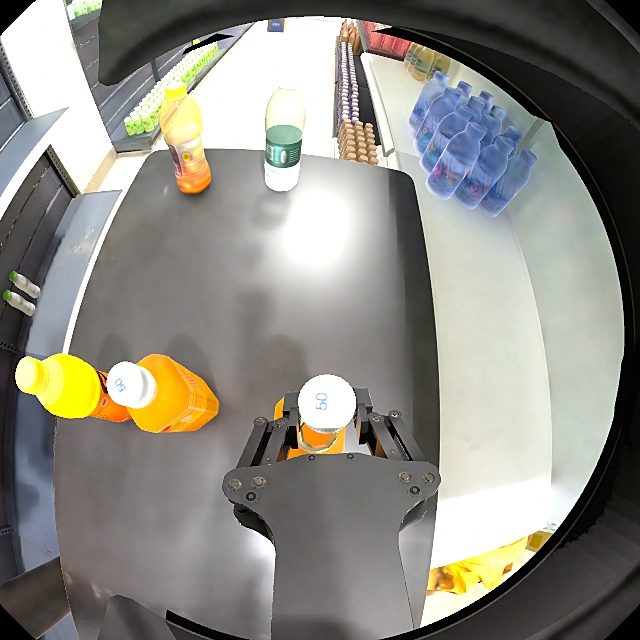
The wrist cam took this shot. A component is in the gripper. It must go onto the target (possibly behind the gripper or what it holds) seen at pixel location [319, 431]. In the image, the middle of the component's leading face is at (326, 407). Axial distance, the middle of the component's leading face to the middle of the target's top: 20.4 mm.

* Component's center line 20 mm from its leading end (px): (327, 402)
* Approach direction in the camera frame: [-0.14, 0.34, 0.93]
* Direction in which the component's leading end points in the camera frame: [0.01, 0.44, 0.90]
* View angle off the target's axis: 8.3°
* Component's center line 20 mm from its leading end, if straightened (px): (332, 405)
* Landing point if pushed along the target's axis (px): (321, 409)
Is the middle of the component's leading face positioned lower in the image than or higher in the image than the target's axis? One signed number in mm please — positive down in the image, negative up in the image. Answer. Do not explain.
-15
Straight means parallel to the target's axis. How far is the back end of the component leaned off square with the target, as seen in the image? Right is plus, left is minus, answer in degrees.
-8.7°
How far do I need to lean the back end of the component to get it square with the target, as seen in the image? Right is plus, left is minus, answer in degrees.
8.7°
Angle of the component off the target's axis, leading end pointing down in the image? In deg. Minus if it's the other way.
+5.7
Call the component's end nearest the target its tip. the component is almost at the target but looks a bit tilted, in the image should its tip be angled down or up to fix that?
its tip should be angled up.
